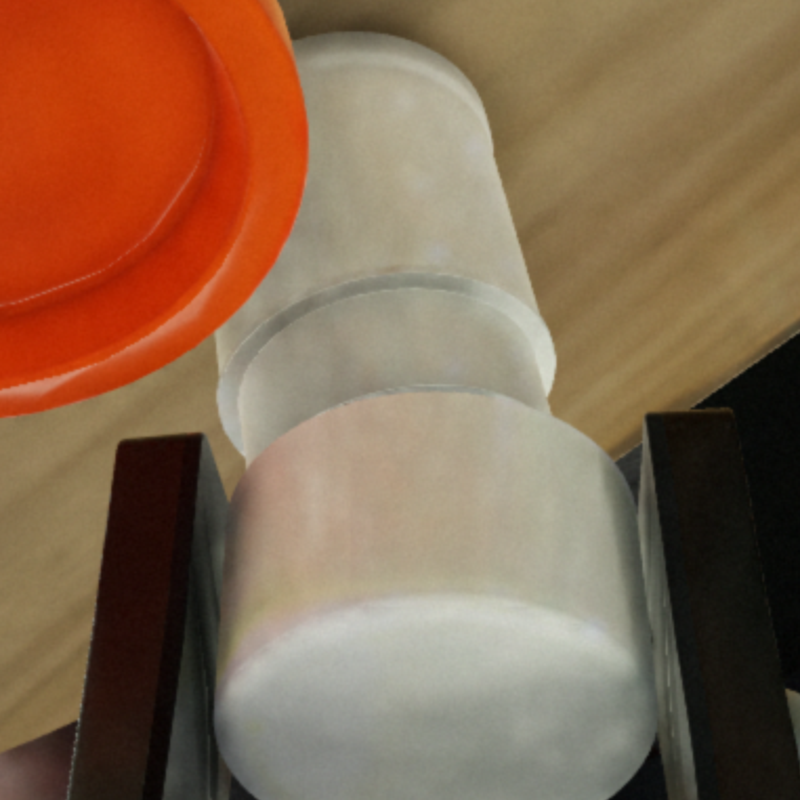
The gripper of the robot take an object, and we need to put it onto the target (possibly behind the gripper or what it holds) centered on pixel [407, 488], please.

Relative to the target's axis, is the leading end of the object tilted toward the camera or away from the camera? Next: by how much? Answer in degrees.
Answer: Away, 6.4°
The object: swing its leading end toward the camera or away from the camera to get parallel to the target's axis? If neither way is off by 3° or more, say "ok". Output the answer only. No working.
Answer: Toward
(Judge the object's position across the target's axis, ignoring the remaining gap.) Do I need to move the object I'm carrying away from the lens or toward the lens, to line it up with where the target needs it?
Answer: I need to move it away from the lens.
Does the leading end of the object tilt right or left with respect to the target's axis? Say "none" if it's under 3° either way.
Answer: Right
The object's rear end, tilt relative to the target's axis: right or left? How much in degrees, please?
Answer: Left, 7.4°
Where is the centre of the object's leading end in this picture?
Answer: (432, 534)
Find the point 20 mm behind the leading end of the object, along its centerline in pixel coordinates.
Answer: (436, 746)
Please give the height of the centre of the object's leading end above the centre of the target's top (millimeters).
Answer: 17.8 mm
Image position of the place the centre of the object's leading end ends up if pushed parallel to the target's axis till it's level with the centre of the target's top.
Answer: (399, 365)
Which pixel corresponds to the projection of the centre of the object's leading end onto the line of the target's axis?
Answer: (437, 649)
